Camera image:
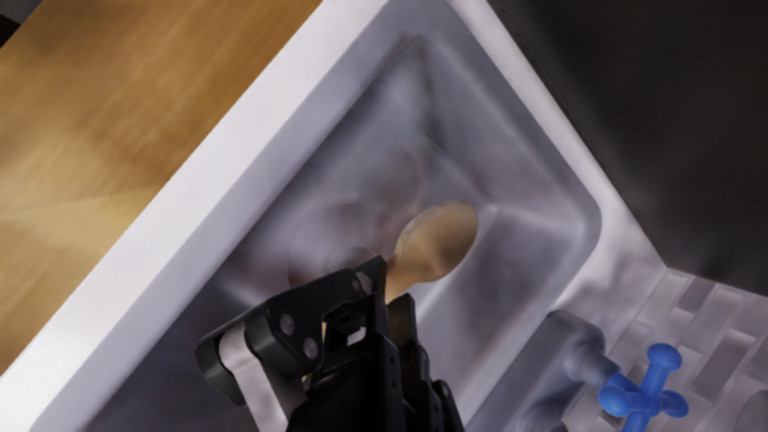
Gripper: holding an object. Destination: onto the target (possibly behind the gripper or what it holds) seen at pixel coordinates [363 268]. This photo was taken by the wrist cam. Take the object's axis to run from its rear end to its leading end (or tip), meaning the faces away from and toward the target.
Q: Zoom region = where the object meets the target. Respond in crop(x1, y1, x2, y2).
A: crop(210, 142, 500, 432)
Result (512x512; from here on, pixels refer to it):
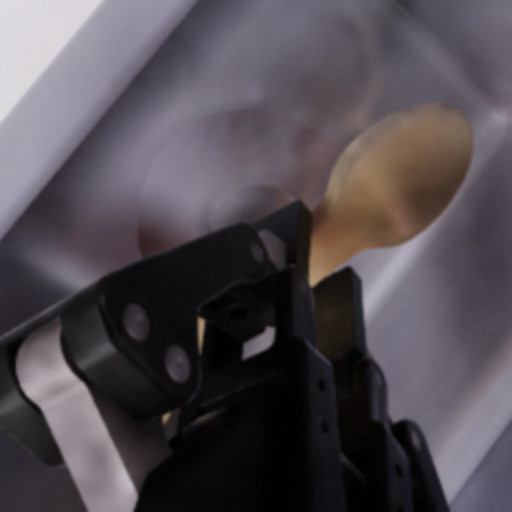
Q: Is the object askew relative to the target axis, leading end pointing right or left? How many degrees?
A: 2° right
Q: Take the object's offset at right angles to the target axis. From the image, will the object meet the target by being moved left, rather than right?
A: No
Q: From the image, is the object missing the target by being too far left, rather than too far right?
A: Yes
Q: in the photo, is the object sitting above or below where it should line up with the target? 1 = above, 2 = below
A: 1
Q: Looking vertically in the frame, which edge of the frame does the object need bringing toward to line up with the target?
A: The bottom edge
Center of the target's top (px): (270, 223)
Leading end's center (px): (285, 255)
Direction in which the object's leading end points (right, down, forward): [-0.31, -0.19, 0.93]
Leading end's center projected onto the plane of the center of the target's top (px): (259, 221)
